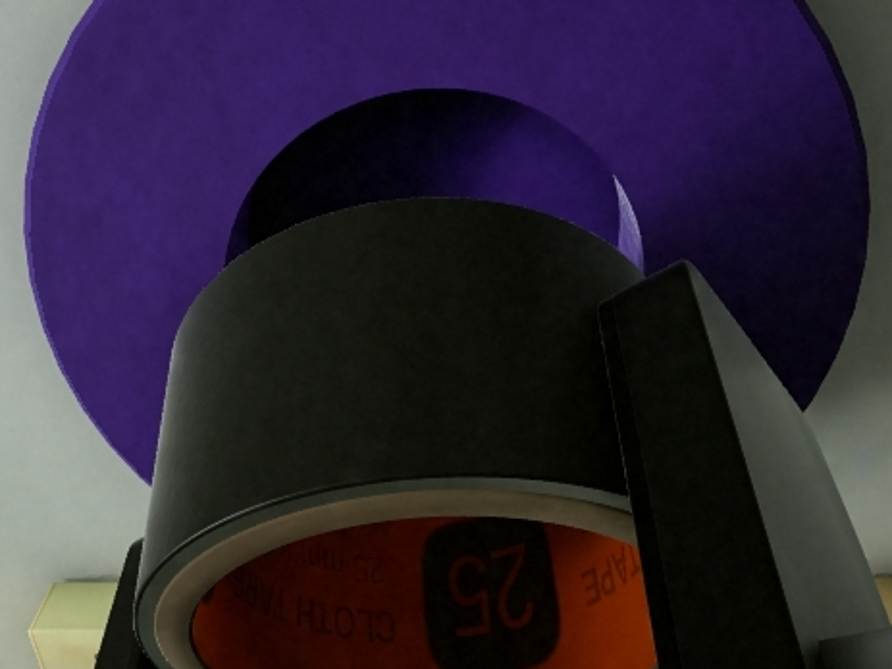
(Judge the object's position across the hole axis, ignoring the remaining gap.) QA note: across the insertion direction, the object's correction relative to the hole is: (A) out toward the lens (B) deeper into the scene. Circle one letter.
B
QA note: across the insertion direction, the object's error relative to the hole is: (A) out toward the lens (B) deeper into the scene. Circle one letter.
A
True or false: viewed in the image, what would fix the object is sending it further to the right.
True
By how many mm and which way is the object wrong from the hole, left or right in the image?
1.1 mm left
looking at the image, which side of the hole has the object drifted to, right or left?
left
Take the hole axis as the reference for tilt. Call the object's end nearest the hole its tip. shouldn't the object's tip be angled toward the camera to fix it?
no
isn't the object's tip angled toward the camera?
yes
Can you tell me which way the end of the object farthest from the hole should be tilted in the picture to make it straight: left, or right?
Left
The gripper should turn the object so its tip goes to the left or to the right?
So the tip goes to the right.
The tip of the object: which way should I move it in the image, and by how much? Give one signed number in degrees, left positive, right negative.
-4°
